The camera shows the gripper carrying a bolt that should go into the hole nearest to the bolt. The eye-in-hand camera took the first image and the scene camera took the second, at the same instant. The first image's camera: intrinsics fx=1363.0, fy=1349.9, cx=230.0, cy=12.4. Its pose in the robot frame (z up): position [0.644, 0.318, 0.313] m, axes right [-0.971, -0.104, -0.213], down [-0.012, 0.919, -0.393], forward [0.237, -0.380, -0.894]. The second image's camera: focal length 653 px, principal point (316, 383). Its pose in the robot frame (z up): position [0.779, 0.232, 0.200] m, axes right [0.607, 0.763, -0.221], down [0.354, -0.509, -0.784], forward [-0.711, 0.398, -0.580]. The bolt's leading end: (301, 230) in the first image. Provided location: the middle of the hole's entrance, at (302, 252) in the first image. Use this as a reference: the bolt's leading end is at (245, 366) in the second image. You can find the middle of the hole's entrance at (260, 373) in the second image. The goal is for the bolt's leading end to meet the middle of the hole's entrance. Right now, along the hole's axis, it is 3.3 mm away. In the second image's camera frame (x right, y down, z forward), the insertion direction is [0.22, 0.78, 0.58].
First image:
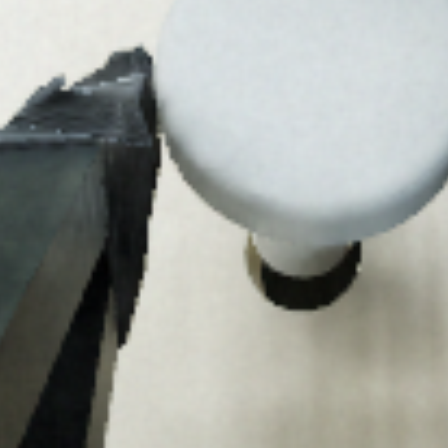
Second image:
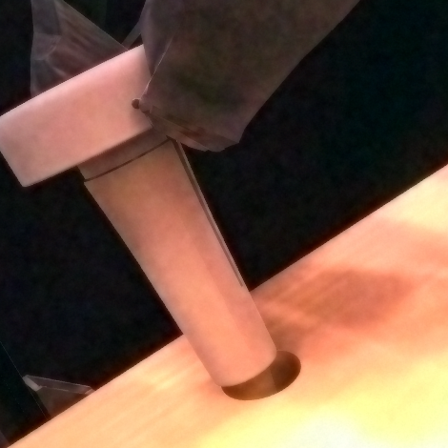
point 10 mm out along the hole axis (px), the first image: (290, 235)
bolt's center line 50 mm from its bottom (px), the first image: (316, 80)
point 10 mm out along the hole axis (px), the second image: (246, 332)
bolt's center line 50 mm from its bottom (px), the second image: (105, 113)
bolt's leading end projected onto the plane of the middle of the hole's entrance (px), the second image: (250, 379)
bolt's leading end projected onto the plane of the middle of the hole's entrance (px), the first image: (305, 236)
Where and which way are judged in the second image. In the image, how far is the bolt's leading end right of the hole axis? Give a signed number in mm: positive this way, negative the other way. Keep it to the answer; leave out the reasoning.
-2.3
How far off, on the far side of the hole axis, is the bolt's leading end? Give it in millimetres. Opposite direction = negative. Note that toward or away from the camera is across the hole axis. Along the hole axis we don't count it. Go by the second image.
-0.7
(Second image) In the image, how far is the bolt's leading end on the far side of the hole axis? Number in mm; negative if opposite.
-0.7
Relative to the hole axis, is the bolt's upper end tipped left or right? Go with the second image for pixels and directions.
left
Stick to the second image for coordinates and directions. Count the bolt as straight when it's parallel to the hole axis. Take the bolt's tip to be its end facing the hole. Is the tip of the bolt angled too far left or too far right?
Too far right
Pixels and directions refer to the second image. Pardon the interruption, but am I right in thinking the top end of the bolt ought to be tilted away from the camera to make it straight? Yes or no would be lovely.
No
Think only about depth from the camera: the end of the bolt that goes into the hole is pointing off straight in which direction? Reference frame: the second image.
Toward the camera
